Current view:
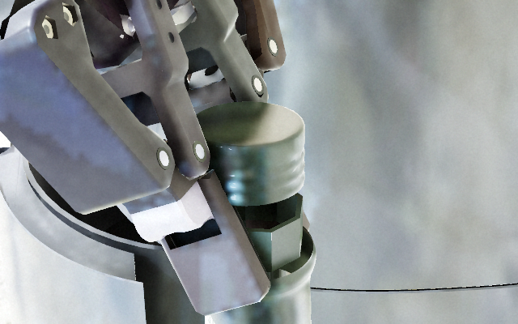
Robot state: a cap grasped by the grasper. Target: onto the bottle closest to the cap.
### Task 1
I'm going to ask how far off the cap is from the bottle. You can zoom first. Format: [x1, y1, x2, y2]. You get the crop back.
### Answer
[130, 70, 320, 260]
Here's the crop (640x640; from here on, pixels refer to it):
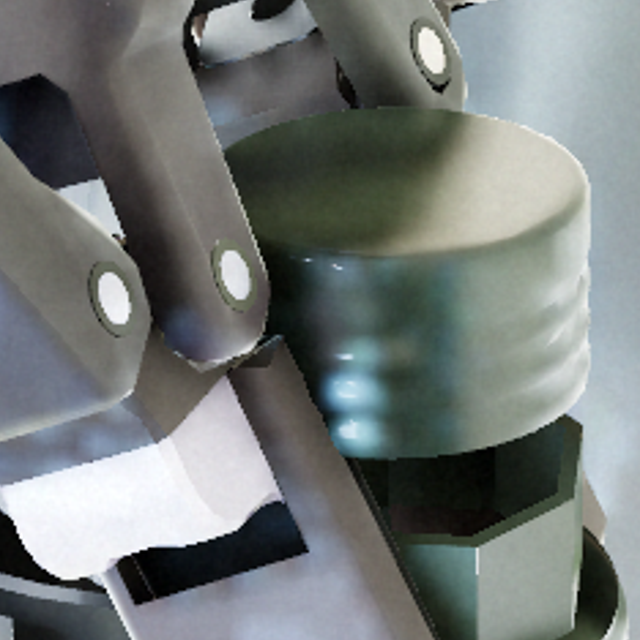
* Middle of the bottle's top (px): (429, 453)
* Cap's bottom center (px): (395, 374)
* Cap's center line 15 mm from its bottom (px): (392, 203)
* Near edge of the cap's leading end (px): (395, 460)
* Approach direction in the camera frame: [0.00, 0.82, 0.57]
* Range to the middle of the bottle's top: 47.1 cm
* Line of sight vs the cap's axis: 65°
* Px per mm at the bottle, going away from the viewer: 7.4
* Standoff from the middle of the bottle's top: 5 mm
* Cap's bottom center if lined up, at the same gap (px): (429, 402)
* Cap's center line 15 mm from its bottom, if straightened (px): (393, 219)
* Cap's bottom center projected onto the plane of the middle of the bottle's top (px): (395, 425)
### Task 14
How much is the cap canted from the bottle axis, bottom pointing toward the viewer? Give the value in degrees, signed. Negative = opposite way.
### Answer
10
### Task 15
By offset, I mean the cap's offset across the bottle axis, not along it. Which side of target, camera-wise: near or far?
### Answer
Far.
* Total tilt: 10°
